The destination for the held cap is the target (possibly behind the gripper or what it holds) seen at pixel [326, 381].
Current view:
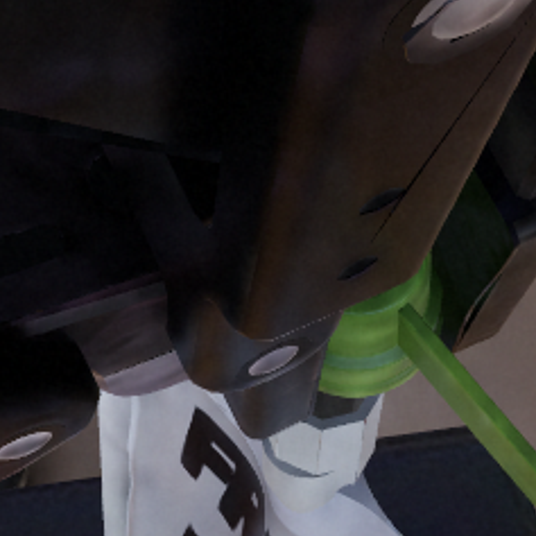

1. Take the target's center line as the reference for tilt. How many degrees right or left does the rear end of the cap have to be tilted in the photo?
2° right.

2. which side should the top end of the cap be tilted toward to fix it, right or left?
right

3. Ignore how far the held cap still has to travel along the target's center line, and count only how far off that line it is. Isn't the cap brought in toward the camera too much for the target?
No

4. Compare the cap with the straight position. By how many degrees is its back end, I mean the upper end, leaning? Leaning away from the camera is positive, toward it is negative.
-23°

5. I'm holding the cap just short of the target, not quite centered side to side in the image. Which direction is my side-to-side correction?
Leftward.
